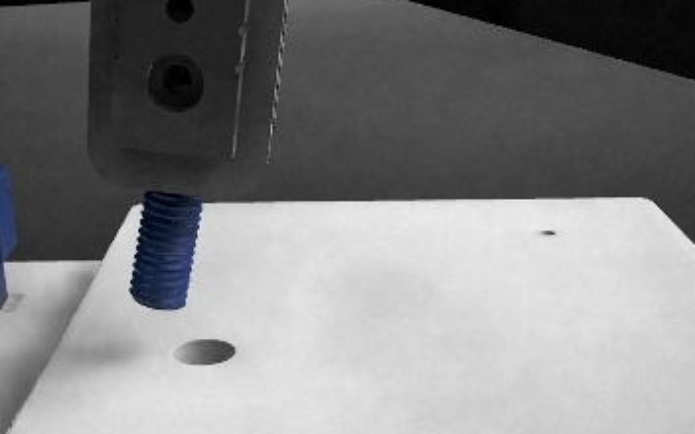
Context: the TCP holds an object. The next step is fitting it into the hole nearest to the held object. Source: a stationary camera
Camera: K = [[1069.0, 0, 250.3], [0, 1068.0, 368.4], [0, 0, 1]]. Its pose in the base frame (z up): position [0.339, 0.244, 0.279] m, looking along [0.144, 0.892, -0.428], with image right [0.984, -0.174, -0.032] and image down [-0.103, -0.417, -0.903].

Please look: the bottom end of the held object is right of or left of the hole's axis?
left

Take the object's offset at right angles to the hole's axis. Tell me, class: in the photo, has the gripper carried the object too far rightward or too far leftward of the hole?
It has carried it too far leftward.

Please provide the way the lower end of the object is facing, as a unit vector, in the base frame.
[-0.21, 0.06, -0.98]

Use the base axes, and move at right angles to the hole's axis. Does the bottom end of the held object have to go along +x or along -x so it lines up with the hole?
+x

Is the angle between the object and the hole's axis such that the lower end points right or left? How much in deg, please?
left, 12.5°

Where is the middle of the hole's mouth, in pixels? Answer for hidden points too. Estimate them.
(203, 351)

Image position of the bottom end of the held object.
(157, 298)

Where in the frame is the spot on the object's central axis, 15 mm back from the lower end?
(173, 198)

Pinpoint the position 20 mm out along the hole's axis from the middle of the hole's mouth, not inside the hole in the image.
(195, 217)

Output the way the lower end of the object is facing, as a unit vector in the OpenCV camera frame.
[-0.19, 0.88, 0.44]

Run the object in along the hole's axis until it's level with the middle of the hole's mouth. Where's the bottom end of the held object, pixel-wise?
(161, 351)
